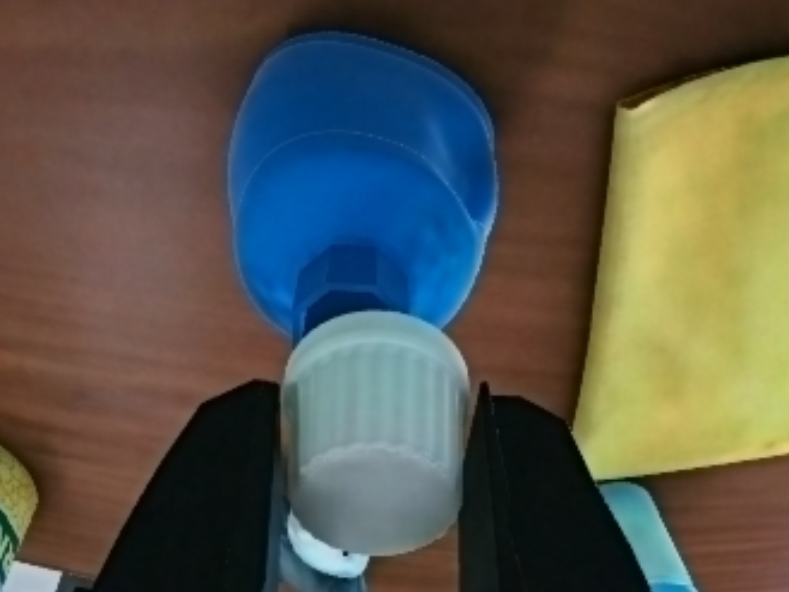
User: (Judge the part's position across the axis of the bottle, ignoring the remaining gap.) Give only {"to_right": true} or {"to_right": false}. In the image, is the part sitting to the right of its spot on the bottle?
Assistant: {"to_right": true}

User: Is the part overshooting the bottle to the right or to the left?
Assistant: right

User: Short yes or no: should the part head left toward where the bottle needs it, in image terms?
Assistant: Yes

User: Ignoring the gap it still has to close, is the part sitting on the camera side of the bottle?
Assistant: Yes

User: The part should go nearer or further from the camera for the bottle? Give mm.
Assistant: Further, 5 mm.
